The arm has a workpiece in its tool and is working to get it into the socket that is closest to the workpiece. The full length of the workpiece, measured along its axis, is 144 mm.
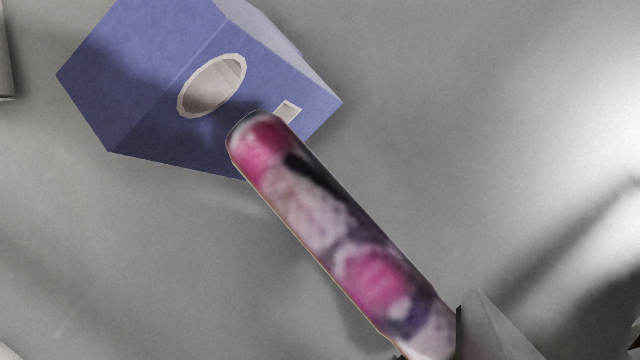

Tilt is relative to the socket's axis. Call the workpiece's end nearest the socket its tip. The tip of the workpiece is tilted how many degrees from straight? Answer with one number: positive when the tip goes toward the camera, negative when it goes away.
+7.0°

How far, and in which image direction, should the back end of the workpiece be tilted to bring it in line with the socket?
1.9° to the left

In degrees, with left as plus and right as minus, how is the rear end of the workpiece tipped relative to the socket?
-1.9°
